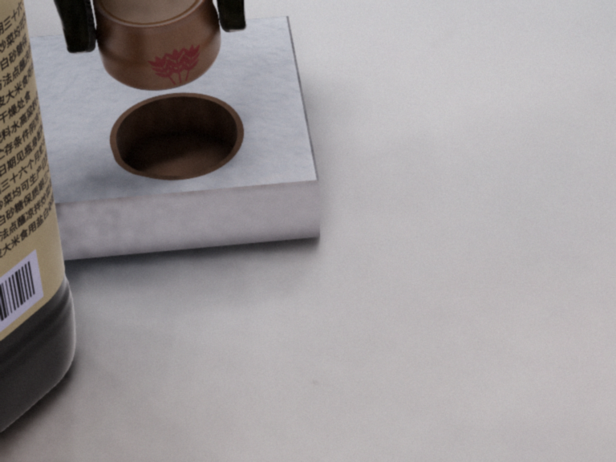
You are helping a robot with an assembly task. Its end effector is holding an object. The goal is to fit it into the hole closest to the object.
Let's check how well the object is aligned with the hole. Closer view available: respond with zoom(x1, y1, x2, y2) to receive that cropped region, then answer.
zoom(20, 0, 320, 300)
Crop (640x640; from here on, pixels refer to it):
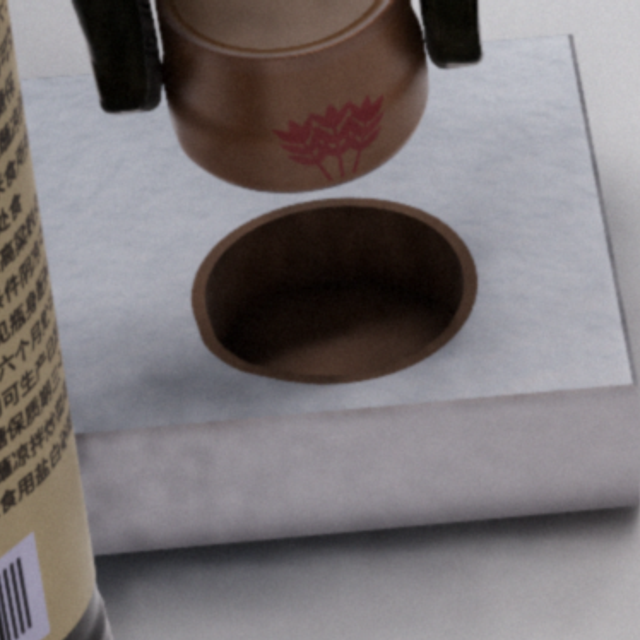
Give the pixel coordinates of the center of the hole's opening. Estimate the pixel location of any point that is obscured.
(333, 288)
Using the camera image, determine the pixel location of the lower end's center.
(300, 107)
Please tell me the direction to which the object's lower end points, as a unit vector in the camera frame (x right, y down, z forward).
[0.06, 0.66, 0.75]
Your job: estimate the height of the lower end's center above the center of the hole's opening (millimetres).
27 mm
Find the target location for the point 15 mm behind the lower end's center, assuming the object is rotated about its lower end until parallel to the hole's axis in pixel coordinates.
(292, 13)
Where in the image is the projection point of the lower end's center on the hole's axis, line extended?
(319, 129)
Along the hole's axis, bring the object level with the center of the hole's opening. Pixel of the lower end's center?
(314, 266)
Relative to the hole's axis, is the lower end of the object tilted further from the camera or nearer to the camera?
further
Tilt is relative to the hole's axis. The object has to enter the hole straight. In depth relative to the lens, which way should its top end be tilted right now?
Away from the lens
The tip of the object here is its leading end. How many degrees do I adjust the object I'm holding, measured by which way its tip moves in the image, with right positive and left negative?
-3°
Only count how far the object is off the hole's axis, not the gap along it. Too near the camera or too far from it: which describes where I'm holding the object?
Too far from it.
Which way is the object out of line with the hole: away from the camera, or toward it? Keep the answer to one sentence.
It is out of line away from the camera.
